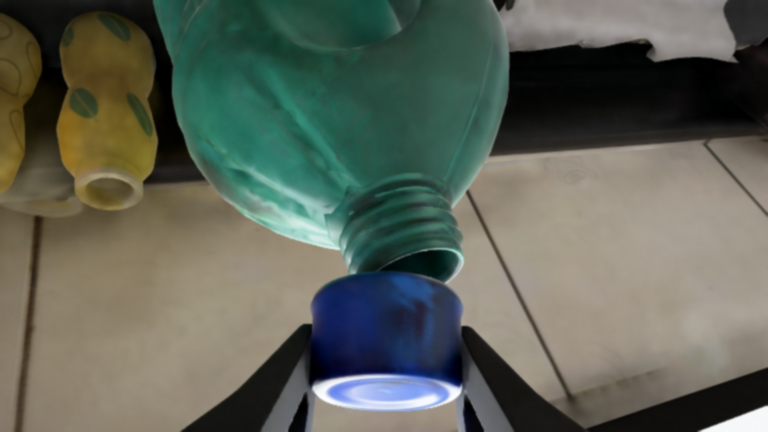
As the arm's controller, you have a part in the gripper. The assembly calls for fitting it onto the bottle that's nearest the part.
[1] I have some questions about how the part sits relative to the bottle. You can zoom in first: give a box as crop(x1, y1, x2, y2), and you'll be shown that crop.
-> crop(210, 142, 500, 432)
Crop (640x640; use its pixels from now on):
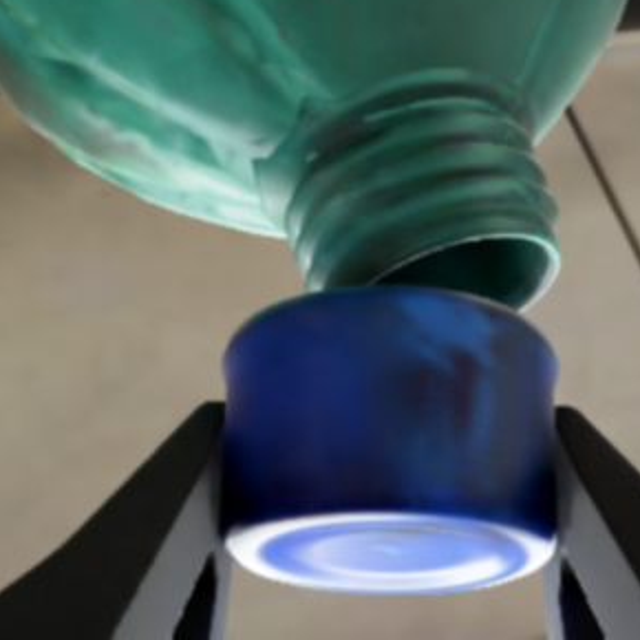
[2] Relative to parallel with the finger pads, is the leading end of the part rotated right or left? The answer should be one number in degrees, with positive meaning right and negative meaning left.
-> 0
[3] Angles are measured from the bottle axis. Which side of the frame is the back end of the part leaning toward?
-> Left
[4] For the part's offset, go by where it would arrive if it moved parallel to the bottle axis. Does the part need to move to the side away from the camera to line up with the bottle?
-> Yes
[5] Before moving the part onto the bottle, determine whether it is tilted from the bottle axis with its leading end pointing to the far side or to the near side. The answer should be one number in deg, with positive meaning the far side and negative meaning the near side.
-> 3
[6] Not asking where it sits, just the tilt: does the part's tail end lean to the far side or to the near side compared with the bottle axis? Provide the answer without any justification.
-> Near side
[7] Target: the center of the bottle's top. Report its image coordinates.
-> [449, 298]
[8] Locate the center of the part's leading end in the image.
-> [390, 359]
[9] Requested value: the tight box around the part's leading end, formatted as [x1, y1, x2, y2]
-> [224, 282, 557, 418]
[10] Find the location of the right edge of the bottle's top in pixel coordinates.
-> [564, 258]
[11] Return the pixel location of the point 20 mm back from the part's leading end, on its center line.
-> [387, 556]
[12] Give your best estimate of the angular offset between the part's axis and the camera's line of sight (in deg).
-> 67 deg
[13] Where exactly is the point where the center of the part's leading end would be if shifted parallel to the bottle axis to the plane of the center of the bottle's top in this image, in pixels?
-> [372, 303]
